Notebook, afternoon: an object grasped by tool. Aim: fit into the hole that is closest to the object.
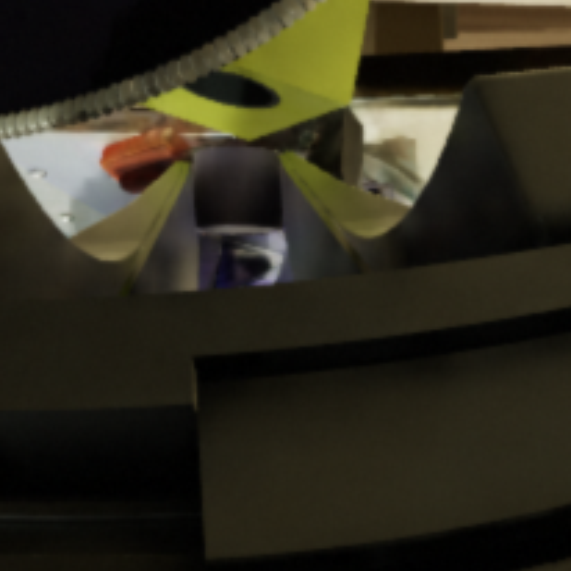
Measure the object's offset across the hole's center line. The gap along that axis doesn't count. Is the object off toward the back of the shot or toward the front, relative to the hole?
Toward the back
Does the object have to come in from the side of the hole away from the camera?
Yes
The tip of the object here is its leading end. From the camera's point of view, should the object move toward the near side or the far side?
Toward the near side.
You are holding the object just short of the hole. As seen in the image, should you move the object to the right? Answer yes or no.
No
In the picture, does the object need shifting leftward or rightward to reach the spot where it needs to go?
It needs shifting leftward.
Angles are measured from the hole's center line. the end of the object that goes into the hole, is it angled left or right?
left
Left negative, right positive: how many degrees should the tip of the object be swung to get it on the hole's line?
11.9°
